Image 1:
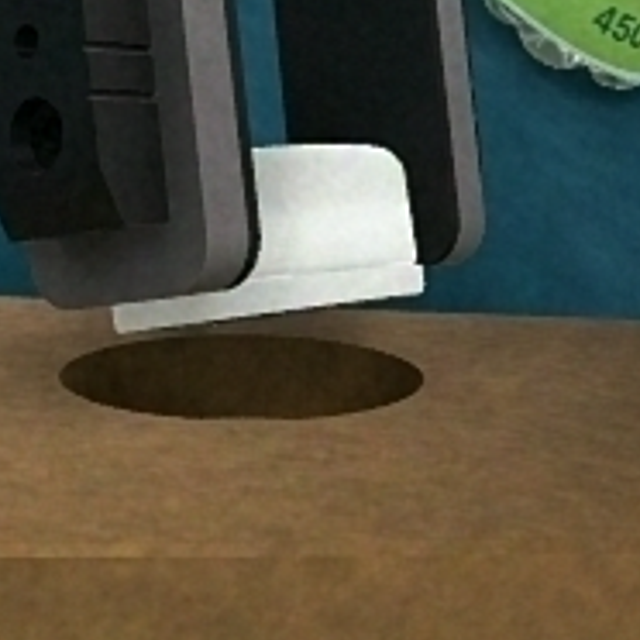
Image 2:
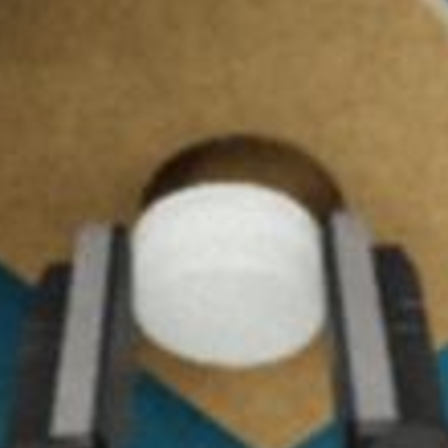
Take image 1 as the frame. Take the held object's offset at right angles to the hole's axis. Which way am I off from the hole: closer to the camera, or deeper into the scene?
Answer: Deeper into the scene.
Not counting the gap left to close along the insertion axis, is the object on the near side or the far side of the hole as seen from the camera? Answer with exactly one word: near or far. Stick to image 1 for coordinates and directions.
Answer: far
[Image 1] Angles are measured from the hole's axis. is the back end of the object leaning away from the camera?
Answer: yes
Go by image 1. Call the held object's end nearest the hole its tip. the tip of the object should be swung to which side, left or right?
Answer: left
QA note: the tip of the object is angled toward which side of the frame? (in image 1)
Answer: Right
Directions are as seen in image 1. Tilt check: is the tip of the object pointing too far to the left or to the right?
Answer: right
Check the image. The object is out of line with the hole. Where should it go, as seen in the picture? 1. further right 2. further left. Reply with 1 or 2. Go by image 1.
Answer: 2
